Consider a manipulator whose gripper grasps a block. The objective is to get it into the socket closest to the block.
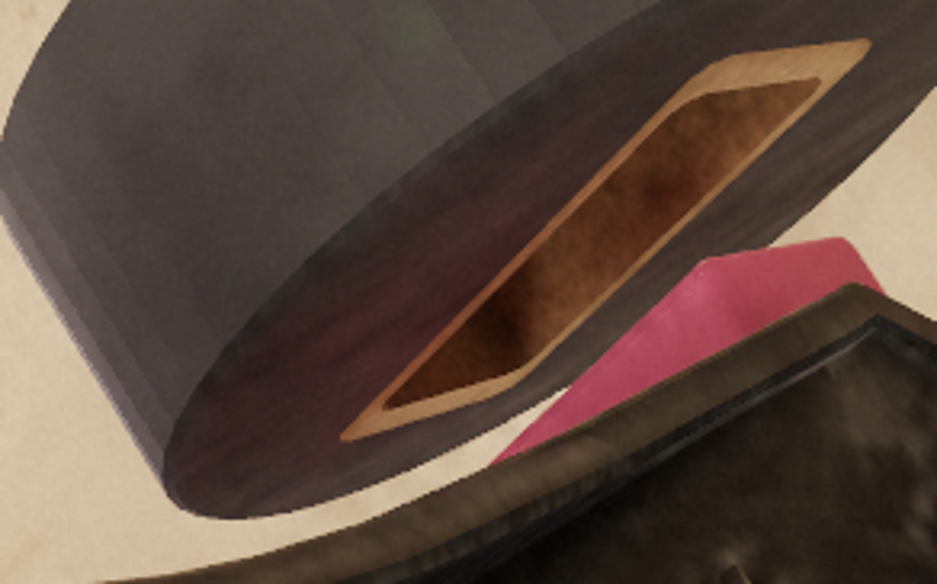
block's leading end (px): (618, 387)

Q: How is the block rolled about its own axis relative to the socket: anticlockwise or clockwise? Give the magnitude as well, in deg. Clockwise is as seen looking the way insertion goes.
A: anticlockwise, 3°

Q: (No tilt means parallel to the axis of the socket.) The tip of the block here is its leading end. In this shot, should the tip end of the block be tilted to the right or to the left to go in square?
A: It should be tilted to the left.

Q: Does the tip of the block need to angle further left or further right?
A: Further left
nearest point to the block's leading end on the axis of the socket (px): (665, 357)
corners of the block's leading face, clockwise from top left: (401, 534), (695, 253), (855, 225), (558, 490)
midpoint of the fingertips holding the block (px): (614, 458)

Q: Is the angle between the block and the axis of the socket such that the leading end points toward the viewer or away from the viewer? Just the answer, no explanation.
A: away

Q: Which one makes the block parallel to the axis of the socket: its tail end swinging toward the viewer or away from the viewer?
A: away
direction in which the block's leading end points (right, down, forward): [-0.47, -0.84, 0.25]
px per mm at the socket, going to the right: 12.0
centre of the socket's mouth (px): (593, 251)
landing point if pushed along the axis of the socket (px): (546, 281)
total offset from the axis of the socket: 4.7 mm
